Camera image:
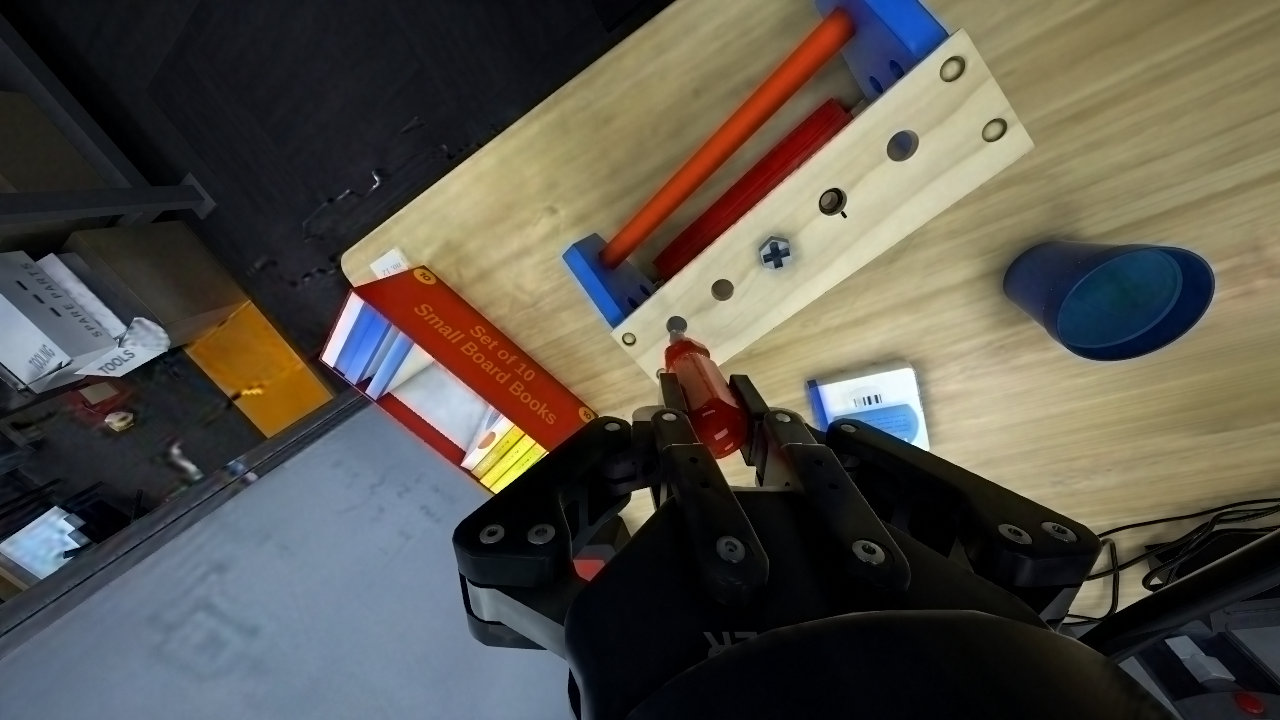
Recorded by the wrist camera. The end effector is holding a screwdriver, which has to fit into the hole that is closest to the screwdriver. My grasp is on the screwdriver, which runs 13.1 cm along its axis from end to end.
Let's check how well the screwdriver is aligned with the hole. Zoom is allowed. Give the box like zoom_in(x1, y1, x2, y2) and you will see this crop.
zoom_in(630, 280, 730, 380)
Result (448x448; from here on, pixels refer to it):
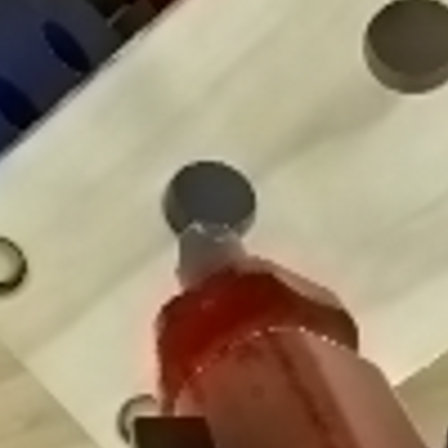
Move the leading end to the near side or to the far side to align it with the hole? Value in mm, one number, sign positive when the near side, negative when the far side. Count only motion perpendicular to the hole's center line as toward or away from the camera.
-3
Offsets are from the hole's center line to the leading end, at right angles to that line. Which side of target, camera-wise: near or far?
Near.
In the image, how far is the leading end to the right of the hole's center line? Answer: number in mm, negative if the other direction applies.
0
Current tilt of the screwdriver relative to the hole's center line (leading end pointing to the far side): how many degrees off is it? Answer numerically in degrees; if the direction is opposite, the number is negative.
10
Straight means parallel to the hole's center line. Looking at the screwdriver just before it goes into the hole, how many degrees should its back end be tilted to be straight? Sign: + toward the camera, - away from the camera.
-10°
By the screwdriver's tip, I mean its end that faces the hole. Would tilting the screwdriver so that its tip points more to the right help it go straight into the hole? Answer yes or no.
yes
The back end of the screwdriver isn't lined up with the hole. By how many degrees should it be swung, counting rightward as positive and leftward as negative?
-12°
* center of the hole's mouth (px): [209, 205]
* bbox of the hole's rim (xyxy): [163, 161, 256, 248]
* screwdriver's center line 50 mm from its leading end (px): [246, 347]
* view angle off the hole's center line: 23°
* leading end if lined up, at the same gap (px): [193, 249]
